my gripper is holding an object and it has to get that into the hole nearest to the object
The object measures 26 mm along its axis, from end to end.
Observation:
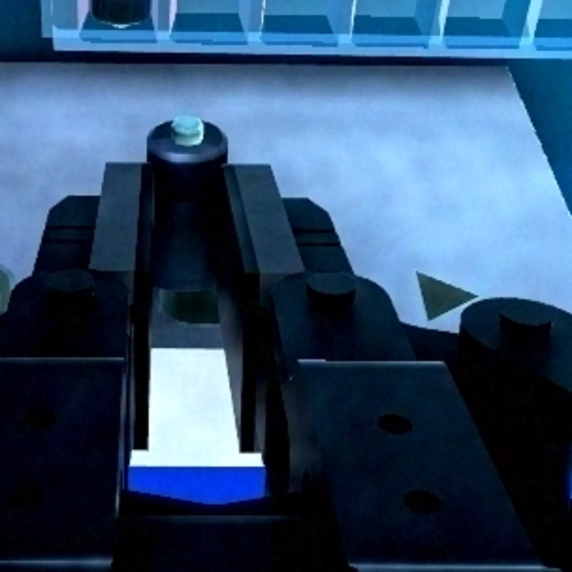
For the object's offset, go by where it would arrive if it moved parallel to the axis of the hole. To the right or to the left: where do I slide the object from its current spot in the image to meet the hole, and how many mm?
To the right, 3 mm

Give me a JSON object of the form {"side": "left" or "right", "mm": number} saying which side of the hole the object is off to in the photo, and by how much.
{"side": "left", "mm": 3}

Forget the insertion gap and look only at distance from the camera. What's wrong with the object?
Too close to the camera.

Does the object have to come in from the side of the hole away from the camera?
No

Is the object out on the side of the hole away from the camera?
No

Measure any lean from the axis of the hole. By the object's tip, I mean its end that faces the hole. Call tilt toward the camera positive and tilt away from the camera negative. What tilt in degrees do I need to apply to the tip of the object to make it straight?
-6°

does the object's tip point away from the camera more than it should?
no
